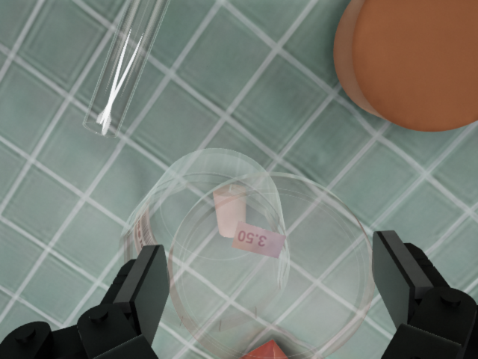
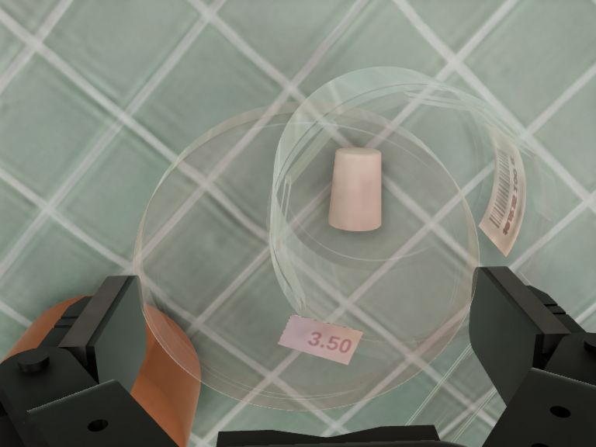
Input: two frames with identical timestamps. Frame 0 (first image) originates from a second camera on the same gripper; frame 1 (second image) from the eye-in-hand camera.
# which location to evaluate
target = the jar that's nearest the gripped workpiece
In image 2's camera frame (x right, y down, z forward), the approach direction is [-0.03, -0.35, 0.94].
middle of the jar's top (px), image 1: [203, 263]
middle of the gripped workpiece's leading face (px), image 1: [269, 268]
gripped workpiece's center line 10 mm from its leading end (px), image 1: [269, 279]
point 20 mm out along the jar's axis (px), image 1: [196, 288]
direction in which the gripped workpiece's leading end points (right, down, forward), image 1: [0.06, -0.19, 0.98]
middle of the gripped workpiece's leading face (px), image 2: [306, 261]
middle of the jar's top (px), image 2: [414, 236]
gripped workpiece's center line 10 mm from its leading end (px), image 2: [307, 282]
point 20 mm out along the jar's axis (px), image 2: [431, 267]
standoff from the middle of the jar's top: 10.5 mm
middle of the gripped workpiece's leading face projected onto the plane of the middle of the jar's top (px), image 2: [304, 245]
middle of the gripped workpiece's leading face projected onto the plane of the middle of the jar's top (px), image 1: [268, 256]
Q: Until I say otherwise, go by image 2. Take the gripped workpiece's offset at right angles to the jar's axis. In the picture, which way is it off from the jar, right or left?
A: left
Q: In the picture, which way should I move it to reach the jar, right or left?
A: right
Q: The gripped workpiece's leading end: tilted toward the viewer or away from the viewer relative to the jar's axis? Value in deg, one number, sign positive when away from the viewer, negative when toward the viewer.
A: -6.0
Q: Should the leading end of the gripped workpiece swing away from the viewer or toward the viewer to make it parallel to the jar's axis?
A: away
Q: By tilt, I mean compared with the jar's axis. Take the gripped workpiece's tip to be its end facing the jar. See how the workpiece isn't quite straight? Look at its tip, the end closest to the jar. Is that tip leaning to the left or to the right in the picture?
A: Right
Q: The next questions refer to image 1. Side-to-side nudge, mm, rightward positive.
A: -28.8 mm
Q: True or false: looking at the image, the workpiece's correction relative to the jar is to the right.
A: False
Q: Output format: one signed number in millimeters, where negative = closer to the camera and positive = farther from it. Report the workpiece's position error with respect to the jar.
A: -7.5
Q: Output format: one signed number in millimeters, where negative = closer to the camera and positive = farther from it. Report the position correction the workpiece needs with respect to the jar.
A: 7.5
